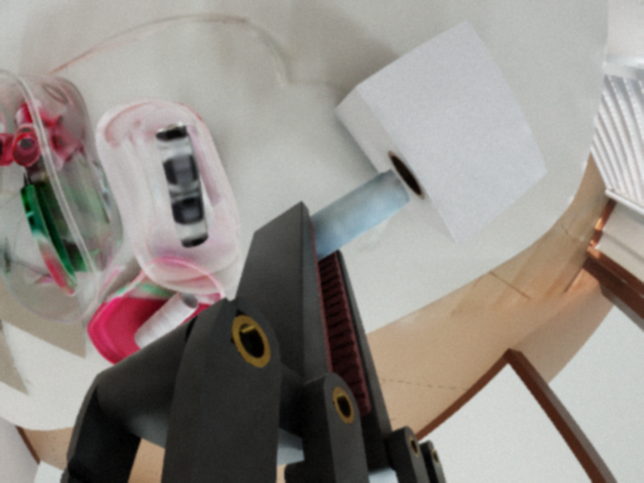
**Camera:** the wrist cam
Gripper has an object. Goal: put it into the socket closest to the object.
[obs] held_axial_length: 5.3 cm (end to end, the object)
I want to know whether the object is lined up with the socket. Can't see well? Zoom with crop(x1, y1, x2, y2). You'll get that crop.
crop(270, 110, 440, 280)
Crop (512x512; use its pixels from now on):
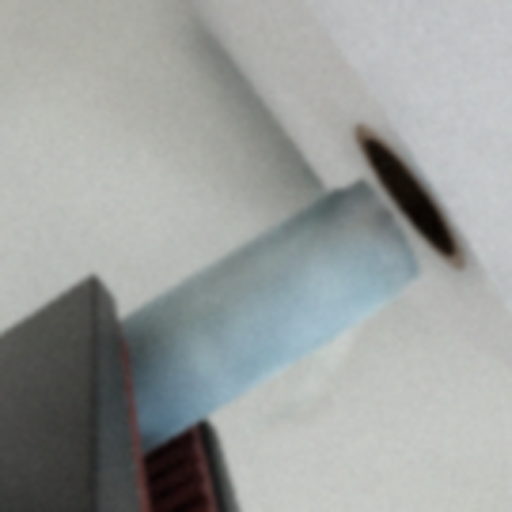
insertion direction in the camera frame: [0.80, -0.59, -0.14]
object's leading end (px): [394, 225]
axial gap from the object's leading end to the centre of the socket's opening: 2.5 mm
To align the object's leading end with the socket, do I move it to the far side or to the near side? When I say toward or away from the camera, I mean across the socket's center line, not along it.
near side
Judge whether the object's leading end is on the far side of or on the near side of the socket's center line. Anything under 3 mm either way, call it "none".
far side
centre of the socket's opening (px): [409, 197]
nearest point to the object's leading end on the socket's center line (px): [392, 209]
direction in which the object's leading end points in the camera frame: [0.84, -0.52, -0.18]
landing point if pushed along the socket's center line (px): [410, 214]
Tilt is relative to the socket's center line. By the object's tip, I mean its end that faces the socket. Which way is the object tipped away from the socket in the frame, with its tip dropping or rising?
dropping
